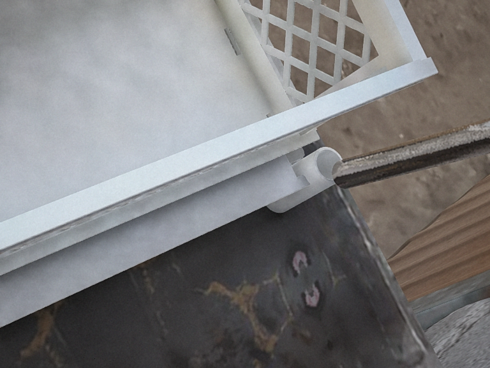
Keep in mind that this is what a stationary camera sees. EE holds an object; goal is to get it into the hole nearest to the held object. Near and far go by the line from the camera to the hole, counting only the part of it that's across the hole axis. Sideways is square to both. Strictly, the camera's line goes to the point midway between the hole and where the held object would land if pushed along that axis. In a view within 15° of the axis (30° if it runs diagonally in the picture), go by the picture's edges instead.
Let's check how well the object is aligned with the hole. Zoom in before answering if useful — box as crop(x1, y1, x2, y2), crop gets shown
crop(290, 100, 420, 230)
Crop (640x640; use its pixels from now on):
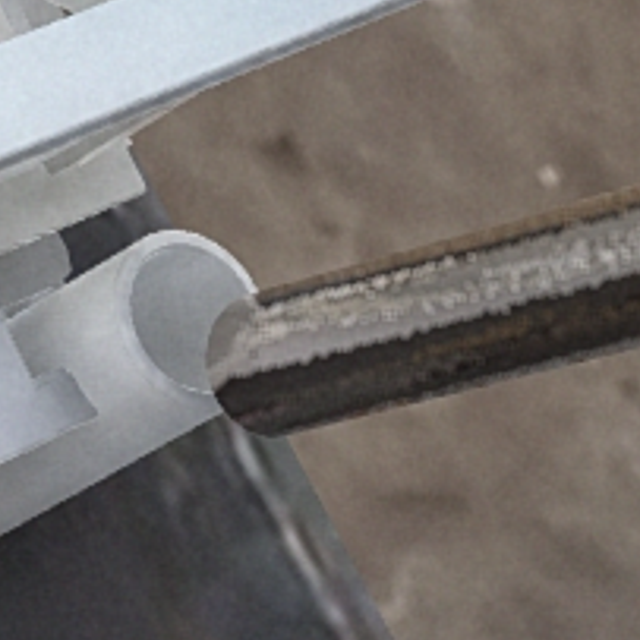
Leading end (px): (267, 364)
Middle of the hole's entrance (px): (195, 317)
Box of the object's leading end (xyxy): [206, 293, 328, 436]
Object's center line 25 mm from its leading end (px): (399, 329)
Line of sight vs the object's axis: 34°
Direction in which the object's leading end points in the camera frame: [-0.48, 0.14, 0.86]
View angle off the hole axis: 41°
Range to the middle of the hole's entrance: 73.9 cm
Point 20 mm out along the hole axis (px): (303, 254)
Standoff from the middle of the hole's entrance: 3 mm
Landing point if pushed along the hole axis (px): (249, 375)
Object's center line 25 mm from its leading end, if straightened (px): (406, 287)
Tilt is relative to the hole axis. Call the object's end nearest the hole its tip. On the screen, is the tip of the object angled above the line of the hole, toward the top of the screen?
Yes
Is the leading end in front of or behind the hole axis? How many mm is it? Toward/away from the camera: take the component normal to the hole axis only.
3 mm behind
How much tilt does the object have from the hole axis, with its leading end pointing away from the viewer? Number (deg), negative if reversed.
8
